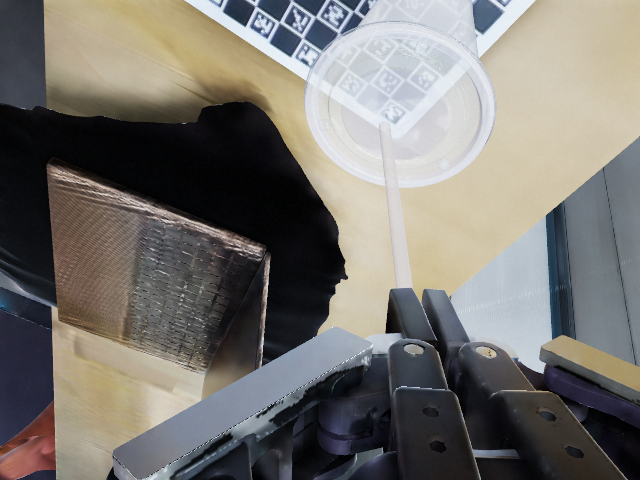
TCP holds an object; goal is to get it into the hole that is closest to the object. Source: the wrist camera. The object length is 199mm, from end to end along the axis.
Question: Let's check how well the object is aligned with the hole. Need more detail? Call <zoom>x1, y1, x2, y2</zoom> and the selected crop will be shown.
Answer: <zoom>340, 70, 440, 170</zoom>
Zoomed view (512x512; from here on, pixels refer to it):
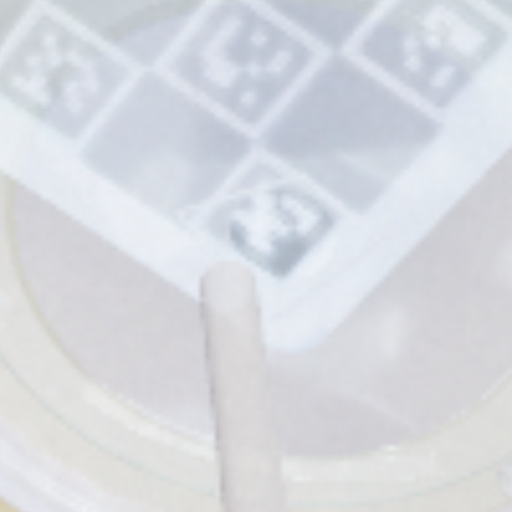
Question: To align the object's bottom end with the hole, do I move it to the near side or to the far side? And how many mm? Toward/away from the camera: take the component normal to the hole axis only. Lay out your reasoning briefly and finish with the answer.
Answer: Leading end at (227, 285), hole at (270, 248)
Gap along the axis ≈ 6.4 mm
Pushed straight in, it lands at (237, 248)
Its miss has a component of 8.5 px to the far side
Scale that way ≈ 8.07 px/mm
Offset = 8.5 / 8.07 = 1.1 mm
=> 1.1 mm to the near side
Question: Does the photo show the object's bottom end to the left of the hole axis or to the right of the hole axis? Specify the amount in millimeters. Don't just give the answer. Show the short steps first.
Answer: Leading end at (227, 285), hole at (270, 248)
Gap along the axis ≈ 6.4 mm
Pushed straight in, it lands at (237, 248)
Its miss has a component of 32.4 px left
Scale that way ≈ 9.64 px/mm
Offset = 32.4 / 9.64 = 3.4 mm
=> 3.4 mm left
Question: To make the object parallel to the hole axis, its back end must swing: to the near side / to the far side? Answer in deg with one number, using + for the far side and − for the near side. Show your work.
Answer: Leading end at (227, 285)
30 mm back along its center line: (247, 442)
If it were straight, that would be at (179, 470)
The difference has a component of 36.9 px to the near side
At about 8.21 px/mm, that's 36.9 / 8.21 = 4.5 mm
Its back end leans asin(4.5 / 30) = 9° that way, so its leading end points to the far side
=> 9
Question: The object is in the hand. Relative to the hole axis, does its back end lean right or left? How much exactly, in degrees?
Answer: 11 deg right
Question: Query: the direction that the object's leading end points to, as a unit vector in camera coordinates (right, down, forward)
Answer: [0.03, -0.66, 0.75]
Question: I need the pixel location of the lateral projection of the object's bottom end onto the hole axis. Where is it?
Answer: (261, 284)
